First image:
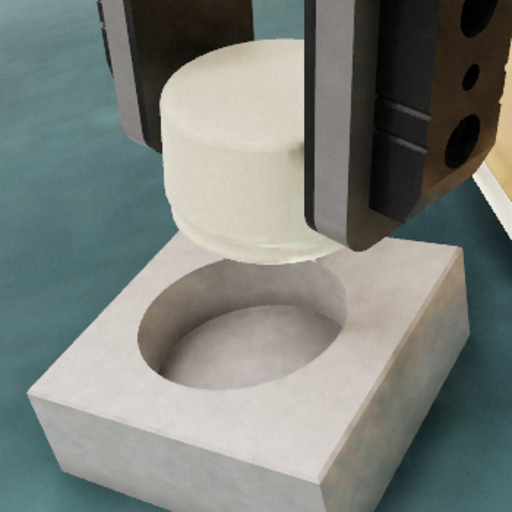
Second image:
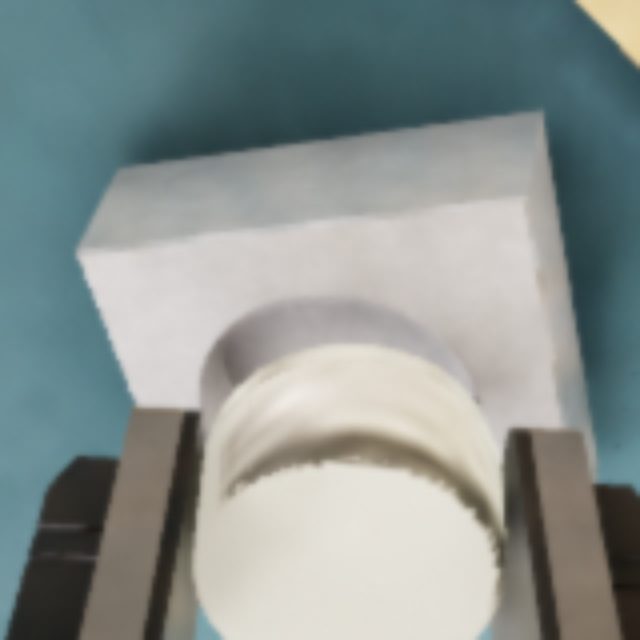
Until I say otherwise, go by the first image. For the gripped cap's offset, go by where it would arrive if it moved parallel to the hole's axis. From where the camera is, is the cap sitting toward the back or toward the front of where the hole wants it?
back
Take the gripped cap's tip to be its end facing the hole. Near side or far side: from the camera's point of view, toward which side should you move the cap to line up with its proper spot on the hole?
Near side
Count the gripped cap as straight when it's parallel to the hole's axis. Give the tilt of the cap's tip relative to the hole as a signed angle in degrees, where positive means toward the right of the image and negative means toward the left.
-8.5°
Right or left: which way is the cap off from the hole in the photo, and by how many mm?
Right, 8.9 mm
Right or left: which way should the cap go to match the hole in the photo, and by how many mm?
Left, 8.9 mm
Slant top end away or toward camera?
away
